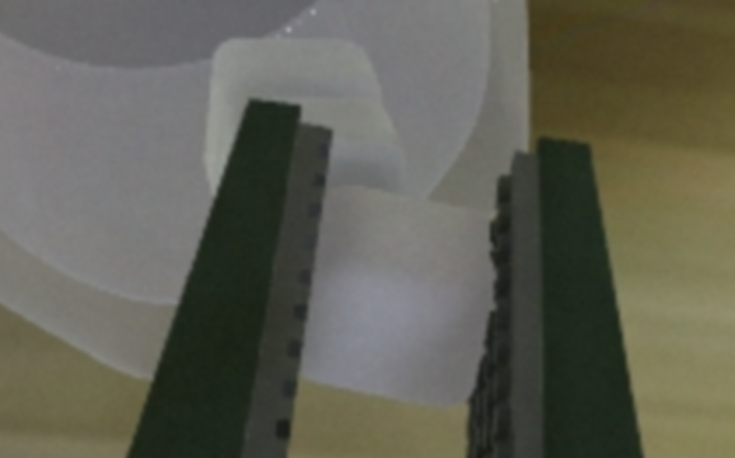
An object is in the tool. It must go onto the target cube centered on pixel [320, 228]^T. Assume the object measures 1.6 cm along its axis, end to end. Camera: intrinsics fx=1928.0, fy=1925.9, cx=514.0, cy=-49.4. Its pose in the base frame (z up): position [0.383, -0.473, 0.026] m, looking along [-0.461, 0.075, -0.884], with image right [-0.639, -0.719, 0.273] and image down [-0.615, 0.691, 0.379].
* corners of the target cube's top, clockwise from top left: (250, 155), (409, 157), (387, 297), (232, 298)
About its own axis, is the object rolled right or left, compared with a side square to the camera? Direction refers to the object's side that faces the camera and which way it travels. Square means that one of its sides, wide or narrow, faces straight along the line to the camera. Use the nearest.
right
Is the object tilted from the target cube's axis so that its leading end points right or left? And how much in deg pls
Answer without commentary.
right, 14°
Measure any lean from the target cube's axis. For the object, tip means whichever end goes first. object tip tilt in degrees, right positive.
14
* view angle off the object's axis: 31°
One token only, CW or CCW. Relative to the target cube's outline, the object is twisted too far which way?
CW
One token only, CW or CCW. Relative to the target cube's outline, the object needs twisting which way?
CCW
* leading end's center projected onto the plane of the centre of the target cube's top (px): (388, 220)
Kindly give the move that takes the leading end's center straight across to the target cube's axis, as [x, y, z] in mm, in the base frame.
[4.5, 4.7, 0.0]
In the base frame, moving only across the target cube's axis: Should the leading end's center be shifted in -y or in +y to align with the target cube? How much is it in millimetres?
+y, 4.7 mm
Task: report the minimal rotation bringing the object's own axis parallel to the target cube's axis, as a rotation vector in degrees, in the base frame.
[10, -10, 0]
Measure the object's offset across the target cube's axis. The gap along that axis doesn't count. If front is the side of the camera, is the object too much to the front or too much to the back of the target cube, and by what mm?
Too much to the back, 2.1 mm.
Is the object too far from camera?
Yes
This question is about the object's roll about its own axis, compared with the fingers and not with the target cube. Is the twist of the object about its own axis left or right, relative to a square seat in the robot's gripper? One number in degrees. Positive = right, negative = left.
5
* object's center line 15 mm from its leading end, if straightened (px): (438, 336)
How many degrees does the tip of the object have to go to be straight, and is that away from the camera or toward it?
5°, toward the camera
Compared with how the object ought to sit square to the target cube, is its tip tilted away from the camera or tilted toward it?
Away from the camera
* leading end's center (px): (399, 245)
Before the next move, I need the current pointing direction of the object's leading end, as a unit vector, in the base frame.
[-0.18, -0.18, -0.97]
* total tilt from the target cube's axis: 15°
